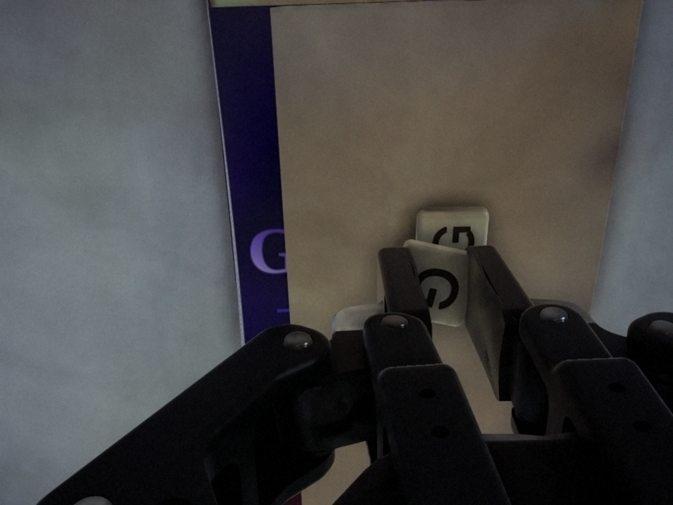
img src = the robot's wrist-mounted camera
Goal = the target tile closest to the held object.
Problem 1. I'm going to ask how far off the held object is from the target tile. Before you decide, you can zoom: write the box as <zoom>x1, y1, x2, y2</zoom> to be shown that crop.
<zoom>340, 160, 550, 370</zoom>
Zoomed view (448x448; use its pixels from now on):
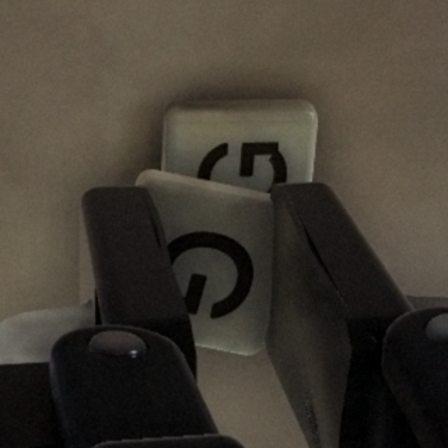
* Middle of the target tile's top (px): (239, 180)
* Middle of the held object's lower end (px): (196, 256)
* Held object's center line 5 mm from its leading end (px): (203, 270)
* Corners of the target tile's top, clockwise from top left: (167, 113), (321, 110), (308, 245), (161, 247)
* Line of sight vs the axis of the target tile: 28.4°
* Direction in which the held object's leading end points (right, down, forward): [-0.03, -0.30, 0.95]
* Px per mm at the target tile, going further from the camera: 6.8
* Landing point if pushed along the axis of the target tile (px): (181, 200)
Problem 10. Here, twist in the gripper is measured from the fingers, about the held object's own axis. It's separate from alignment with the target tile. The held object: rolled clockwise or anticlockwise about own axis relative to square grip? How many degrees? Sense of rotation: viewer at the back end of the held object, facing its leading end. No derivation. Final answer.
Clockwise, 14.2°
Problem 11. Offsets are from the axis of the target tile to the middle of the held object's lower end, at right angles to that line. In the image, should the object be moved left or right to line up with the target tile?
Right
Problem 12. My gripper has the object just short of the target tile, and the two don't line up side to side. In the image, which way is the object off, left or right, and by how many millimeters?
Left, 8 mm
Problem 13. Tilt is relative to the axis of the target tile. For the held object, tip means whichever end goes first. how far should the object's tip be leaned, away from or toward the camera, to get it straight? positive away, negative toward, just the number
-9.1°
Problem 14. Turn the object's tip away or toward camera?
toward
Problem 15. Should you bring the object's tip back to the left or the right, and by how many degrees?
The right, 4.3°
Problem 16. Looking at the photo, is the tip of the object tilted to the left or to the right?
To the left.
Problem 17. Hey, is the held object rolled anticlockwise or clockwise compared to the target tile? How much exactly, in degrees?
Clockwise, 13.6°
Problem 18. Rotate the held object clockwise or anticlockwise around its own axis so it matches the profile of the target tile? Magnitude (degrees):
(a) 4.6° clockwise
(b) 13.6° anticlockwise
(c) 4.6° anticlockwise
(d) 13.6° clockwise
b
